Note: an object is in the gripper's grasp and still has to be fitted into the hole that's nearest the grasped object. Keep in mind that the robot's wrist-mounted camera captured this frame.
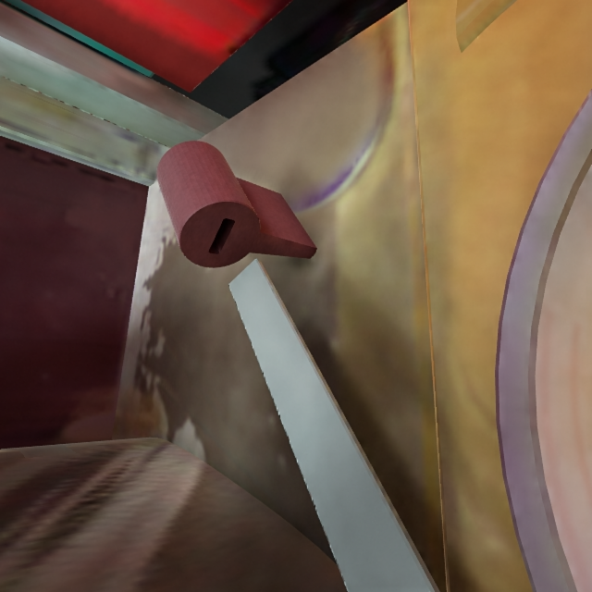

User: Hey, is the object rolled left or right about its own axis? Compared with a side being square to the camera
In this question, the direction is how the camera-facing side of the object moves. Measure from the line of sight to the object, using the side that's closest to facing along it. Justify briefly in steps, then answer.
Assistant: Across its leading end, its midline runs from (230, 286) to (258, 259)
Square to the camera, that would run from (226, 281) to (262, 265)
So it's rolled about 23° left
Answer: left

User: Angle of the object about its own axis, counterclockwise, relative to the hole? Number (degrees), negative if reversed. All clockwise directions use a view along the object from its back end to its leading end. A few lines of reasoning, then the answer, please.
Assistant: Across its leading end, its midline runs from (230, 286) to (258, 259)
Matched to the hole, that would run from (237, 289) to (252, 256)
So it's rolled about 24° clockwise
Answer: -24

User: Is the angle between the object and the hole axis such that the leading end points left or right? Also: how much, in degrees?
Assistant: 0°

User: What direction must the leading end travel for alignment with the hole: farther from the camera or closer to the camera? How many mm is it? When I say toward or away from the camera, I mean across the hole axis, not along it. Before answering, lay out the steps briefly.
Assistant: Leading end at (244, 273), hole at (221, 236)
Gap along the axis ≈ 10.6 mm
Pushed straight in, it lands at (233, 250)
Its miss has a component of 17.2 px farther from the camera
Scale that way ≈ 2.51 px/mm
Offset = 17.2 / 2.51 = 6.9 mm
Answer: 6.9 mm closer

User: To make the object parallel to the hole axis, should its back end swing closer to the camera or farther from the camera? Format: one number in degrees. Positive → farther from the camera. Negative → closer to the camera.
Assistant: +11

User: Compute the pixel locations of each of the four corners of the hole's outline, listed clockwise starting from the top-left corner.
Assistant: (224, 217), (235, 220), (219, 254), (207, 252)

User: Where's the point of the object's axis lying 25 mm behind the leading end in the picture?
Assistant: (269, 327)

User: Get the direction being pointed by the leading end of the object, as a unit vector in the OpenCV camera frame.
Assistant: [-0.34, -0.57, 0.75]

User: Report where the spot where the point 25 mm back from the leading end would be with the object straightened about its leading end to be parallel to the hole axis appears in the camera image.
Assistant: (274, 338)

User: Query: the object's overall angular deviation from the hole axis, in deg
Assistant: 11
